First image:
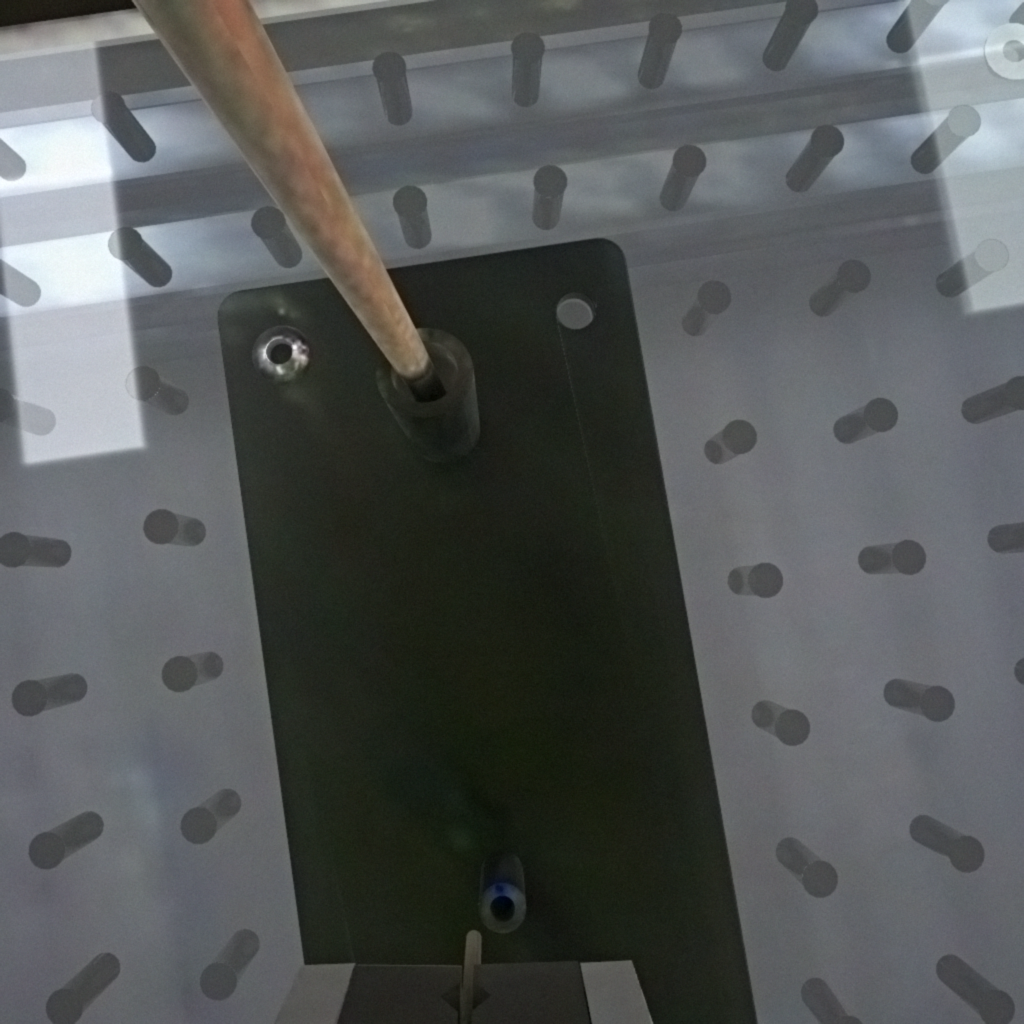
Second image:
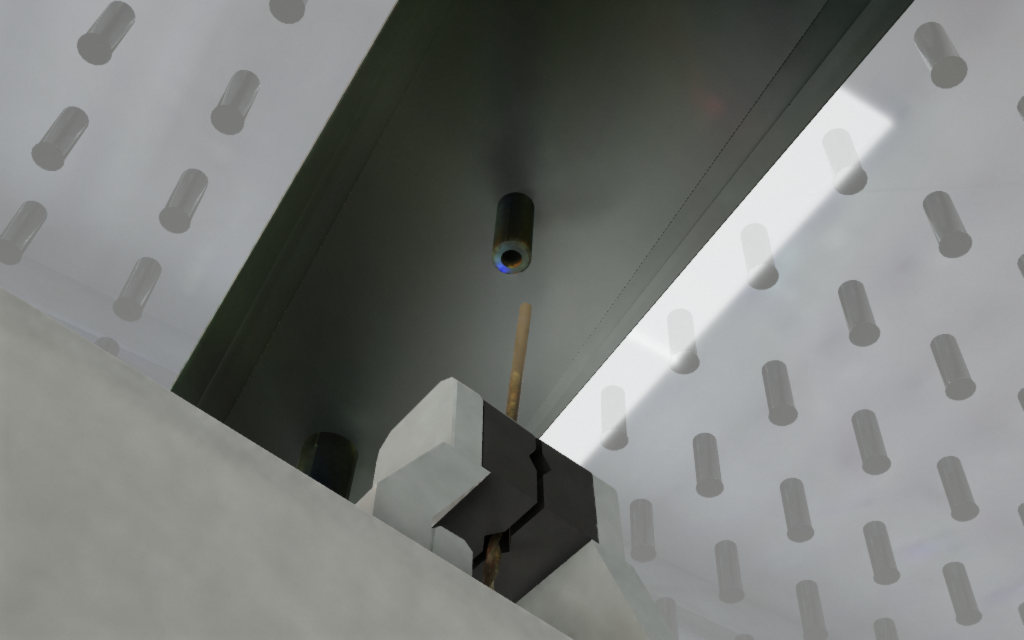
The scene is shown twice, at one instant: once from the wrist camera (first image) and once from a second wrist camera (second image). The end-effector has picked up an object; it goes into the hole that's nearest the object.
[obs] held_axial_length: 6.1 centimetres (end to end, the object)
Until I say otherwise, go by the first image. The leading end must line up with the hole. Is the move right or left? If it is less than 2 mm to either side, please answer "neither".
Right
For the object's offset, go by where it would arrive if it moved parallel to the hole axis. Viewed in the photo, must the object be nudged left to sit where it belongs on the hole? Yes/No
No
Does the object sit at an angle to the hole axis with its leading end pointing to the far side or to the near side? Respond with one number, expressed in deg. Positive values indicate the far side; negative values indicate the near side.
3
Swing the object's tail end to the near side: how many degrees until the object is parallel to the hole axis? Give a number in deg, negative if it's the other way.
-3
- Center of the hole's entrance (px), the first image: (502, 909)
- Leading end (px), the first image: (473, 937)
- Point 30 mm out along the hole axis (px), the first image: (503, 1007)
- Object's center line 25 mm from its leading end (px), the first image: (469, 1018)
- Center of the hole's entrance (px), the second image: (511, 258)
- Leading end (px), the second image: (525, 306)
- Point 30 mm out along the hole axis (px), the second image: (502, 369)
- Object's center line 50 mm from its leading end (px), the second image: (495, 535)
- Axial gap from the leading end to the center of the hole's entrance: 1.03 cm
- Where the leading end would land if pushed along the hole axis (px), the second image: (528, 271)
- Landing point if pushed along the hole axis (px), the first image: (475, 909)
